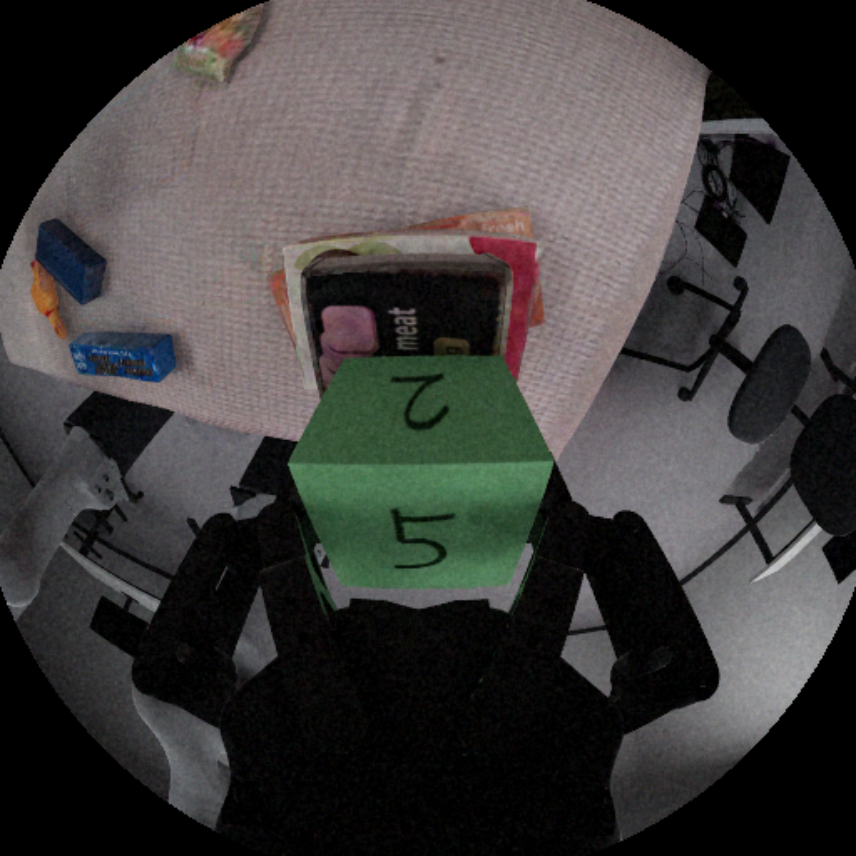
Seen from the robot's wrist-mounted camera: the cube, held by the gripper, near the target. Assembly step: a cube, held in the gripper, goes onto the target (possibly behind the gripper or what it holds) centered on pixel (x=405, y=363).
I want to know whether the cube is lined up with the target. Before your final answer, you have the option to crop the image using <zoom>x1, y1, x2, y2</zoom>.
<zoom>200, 240, 590, 630</zoom>
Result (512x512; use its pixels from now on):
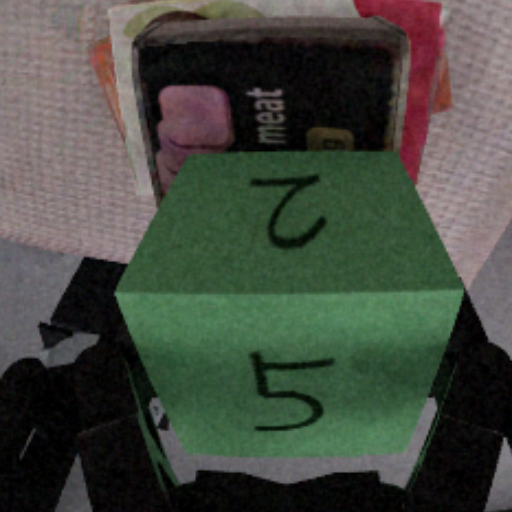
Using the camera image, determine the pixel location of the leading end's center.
x=294, y=238
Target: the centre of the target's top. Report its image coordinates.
x=269, y=161
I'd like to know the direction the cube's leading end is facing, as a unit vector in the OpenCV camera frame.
[0.00, -0.58, 0.82]
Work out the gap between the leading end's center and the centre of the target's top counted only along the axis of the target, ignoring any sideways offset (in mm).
6.3 mm
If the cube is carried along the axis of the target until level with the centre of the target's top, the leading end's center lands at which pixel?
x=294, y=227
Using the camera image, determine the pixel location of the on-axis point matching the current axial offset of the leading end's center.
x=268, y=169
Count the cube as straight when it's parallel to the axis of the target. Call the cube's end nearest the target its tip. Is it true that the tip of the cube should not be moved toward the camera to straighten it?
No
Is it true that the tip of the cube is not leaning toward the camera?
Yes
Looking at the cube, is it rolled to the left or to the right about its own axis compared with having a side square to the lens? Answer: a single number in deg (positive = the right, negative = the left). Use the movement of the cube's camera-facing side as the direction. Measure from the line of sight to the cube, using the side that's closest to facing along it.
-1.9
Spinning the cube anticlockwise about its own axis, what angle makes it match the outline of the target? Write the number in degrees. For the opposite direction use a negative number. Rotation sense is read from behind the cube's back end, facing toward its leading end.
-0.5
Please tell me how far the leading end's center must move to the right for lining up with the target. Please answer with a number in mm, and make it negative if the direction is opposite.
-11.0
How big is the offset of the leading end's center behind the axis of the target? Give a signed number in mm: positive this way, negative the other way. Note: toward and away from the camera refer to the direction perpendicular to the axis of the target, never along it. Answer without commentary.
27.4
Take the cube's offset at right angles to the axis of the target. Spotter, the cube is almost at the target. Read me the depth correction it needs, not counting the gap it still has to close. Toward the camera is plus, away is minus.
+27.4 mm
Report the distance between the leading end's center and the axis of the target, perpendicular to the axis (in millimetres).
29.5 mm
